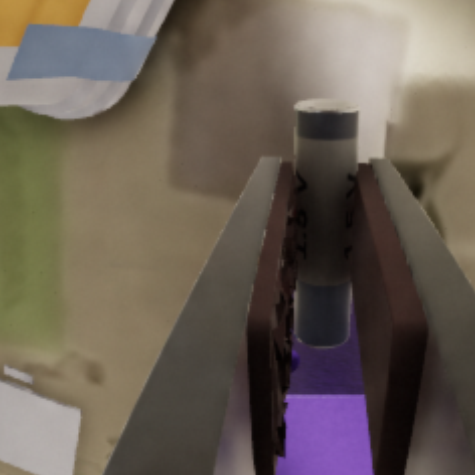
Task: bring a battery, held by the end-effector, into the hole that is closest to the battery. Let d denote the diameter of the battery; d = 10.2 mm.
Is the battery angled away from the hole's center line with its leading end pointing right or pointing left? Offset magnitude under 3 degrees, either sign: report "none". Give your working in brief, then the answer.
Leading end at (321, 340)
30 mm back along its center line: (325, 187)
If it were straight, that would be at (309, 188)
The difference has a component of 16.4 px right
At about 6.04 px/mm, that's 16.4 / 6.04 = 2.7 mm
Its back end leans asin(2.7 / 30) = 5° that way, so its leading end points left
Answer: Left
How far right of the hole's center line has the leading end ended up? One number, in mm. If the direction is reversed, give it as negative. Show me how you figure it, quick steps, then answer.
Leading end at (321, 340), hole at (272, 362)
Gap along the axis ≈ 4.4 mm
Pushed straight in, it lands at (323, 359)
Its miss has a component of 51.1 px right
Scale that way ≈ 5.14 px/mm
Offset = 51.1 / 5.14 = 9.9 mm
Answer: 9.9
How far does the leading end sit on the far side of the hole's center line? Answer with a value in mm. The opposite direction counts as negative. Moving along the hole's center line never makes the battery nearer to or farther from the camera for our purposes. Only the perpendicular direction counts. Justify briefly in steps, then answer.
Leading end at (321, 340), hole at (272, 362)
Gap along the axis ≈ 4.4 mm
Pushed straight in, it lands at (323, 359)
Its miss has a component of 2.4 px toward the camera
Scale that way ≈ 2.98 px/mm
Offset = 2.4 / 2.98 = 0.8 mm
Answer: -0.8
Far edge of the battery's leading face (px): (319, 325)
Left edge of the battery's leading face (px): (294, 341)
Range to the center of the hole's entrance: 10.6 cm
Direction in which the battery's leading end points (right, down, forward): [0.00, 0.88, 0.48]
